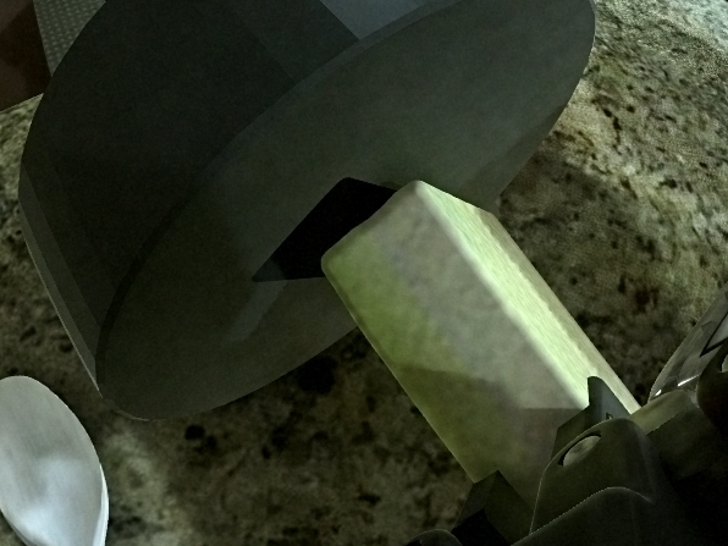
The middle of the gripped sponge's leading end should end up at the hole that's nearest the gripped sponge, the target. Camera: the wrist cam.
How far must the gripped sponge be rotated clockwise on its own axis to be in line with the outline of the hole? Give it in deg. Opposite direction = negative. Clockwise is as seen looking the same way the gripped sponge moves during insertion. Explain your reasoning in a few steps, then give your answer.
Across its leading end, its midline runs from (384, 258) to (462, 196)
Matched to the hole, that would run from (385, 258) to (462, 196)
So it's rolled about 2° clockwise
Answer: -2
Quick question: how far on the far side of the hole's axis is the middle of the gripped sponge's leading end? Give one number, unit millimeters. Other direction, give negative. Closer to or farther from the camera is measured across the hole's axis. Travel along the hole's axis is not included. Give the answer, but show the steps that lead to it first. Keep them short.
Leading end at (423, 228), hole at (382, 236)
Gap along the axis ≈ 2.4 mm
Pushed straight in, it lands at (415, 219)
Its miss has a component of 9.6 px further from the camera
Scale that way ≈ 1.27 px/mm
Offset = 9.6 / 1.27 = 7.6 mm
Answer: 7.6
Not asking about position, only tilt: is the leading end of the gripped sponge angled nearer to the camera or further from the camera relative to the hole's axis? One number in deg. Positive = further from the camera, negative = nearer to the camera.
-1
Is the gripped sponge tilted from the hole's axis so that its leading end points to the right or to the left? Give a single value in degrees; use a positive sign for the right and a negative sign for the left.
6
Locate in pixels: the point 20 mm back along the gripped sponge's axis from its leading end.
(479, 305)
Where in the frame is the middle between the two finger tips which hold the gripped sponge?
(573, 453)
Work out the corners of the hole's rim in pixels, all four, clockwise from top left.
(343, 175), (463, 208), (402, 268), (245, 283)
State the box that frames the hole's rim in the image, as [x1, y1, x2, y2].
[245, 175, 463, 283]
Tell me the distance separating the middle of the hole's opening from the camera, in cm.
11.3 cm
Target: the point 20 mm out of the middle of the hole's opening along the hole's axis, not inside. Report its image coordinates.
(449, 312)
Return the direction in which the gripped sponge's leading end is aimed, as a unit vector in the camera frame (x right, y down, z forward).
[-0.59, -0.77, 0.25]
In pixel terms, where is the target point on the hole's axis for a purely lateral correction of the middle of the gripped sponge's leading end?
(389, 245)
